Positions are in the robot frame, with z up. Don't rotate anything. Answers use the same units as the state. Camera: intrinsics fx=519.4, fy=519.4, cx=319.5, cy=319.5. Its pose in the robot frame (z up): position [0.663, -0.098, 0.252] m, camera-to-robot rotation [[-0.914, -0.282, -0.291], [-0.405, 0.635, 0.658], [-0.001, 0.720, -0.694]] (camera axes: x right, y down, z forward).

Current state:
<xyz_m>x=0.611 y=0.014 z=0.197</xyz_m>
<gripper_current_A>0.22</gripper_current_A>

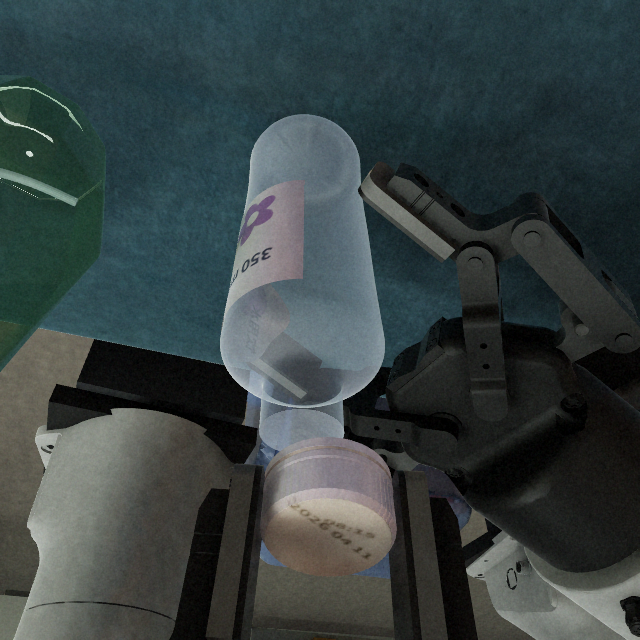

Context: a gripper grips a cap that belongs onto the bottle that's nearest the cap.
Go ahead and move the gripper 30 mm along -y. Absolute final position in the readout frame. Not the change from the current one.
x=0.611 y=-0.016 z=0.197
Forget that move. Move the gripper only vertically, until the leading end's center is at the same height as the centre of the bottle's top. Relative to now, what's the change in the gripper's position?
x=0.000 y=0.000 z=-0.019
